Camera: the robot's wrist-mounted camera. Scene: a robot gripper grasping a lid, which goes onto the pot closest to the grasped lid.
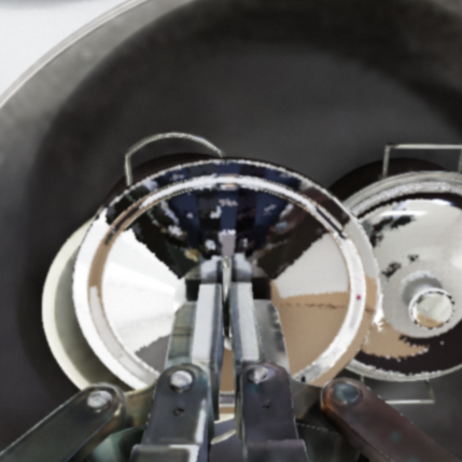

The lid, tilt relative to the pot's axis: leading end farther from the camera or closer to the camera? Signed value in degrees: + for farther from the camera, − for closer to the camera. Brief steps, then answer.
If it were straight, the lid would be seen about 31° from end-on
It's seen about 35° from end-on
Its rear end leans 35 - 31 = 4° farther from the camera, so its leading end points closer to the camera
So: -4
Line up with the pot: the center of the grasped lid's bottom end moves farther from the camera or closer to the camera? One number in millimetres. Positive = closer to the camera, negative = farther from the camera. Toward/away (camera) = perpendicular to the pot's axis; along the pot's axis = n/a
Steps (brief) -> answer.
Leading end at [227, 297], pot at [179, 321]
Gap along the axis ≈ 11.4 mm
Pushed straight on, it lands at [227, 280]
Its miss has a component of 45.0 px closer to the camera
Scale that way ≈ 2.42 px/mm
Offset = 45.0 / 2.42 = 18.6 mm
So: -18.6
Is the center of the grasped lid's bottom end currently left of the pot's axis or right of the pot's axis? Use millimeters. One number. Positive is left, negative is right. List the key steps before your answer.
Leading end at [227, 297], pot at [179, 321]
Gap along the axis ≈ 11.4 mm
Pushed straight on, it lands at [227, 280]
Its miss has a component of 44.4 px right
Scale that way ≈ 2.81 px/mm
Offset = 44.4 / 2.81 = 15.8 mm
So: -15.8
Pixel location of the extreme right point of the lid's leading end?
[374, 308]
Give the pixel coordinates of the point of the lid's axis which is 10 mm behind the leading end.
[226, 316]
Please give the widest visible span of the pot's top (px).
273
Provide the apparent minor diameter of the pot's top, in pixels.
231
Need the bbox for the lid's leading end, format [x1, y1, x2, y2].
[74, 155, 377, 408]
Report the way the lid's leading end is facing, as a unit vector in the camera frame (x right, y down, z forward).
[-0.02, -0.44, 0.90]
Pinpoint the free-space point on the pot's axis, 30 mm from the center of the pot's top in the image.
[170, 376]
